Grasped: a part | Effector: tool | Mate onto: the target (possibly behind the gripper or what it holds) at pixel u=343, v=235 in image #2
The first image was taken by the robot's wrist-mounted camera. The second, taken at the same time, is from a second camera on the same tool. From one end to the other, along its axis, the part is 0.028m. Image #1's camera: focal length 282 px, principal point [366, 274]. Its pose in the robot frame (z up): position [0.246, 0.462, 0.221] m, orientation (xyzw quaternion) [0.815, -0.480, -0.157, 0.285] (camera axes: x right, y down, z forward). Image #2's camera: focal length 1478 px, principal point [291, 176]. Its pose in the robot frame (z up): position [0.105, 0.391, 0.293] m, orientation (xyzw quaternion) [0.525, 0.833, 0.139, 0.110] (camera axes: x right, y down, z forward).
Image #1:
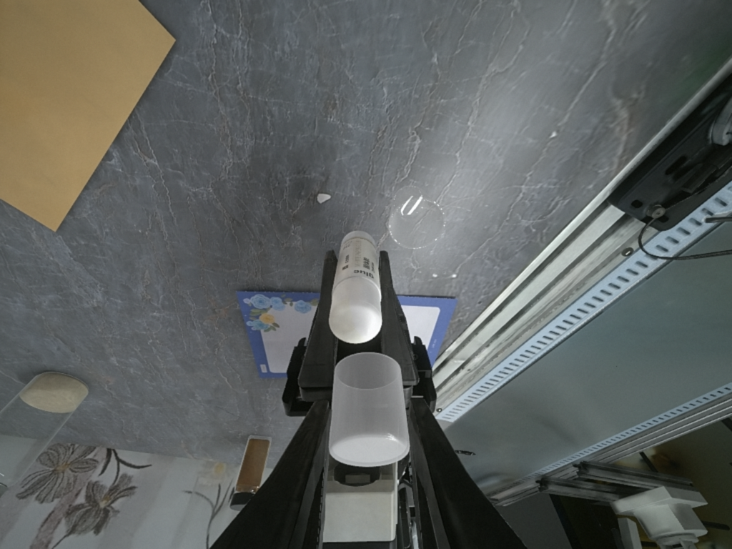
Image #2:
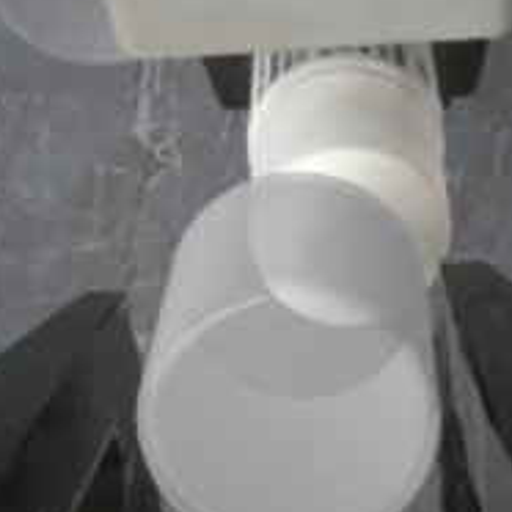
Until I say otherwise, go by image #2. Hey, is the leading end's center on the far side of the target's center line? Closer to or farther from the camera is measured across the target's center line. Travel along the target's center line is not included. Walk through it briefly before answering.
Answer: Image #2: leading end at [297, 291], target at [343, 235]
Image #1: leading end at [367, 372], target at [356, 333]
Let g be the gap along the axis, d the offset away from image #2's camera, and s the offset to the right in image #2
s ≈ -4.5 mm
In image #2 it looks 5.7 mm out along the axis: 0.38 g + 0.92 d + 0.03 s = 5.7
In image #1 it looks 14.7 mm out along the axis: 0.76 g - 0.64 d - 0.05 s = 14.7
Solving: g = 18.1 mm, d = -1.1 mm
=> no
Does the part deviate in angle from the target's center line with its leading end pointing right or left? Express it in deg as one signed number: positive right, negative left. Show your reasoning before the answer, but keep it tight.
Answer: Leading end at [297, 291]
20 mm back along its center line: [291, 386]
If it were straight, that would be at [290, 387]
The difference has a component of 0.6 px right
At about 11.47 px/mm, that's 0.6 / 11.47 = 0.1 mm
Its tail end leans asin(0.1 / 20) = 0° that way
=> 0
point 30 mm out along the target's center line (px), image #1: [355, 400]
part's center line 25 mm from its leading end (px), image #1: [369, 442]
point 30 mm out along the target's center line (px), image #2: [341, 359]
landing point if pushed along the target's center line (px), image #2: [303, 223]
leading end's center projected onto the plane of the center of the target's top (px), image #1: [366, 335]
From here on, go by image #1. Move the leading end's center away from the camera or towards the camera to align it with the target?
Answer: towards
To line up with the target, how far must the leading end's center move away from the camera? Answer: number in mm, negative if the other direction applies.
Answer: -1.6
